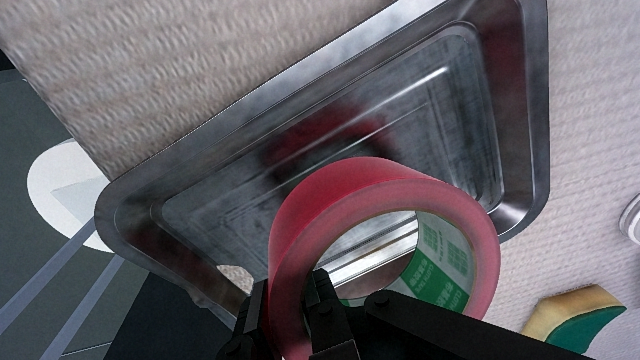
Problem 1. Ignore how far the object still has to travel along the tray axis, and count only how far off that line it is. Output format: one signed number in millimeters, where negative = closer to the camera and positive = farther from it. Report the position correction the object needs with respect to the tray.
-1.6
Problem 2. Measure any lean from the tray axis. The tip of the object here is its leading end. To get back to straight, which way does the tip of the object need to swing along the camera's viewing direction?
Toward the camera
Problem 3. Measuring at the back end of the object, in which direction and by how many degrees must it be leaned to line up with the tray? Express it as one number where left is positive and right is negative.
+8°
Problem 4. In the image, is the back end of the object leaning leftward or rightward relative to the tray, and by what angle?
Rightward, 8°
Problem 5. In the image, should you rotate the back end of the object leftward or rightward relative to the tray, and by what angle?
Leftward, 8°
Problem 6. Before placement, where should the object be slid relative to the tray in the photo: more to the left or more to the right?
It should be slid more to the right.
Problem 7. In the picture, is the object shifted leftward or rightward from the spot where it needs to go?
It's shifted leftward.
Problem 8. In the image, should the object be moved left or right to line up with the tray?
Right
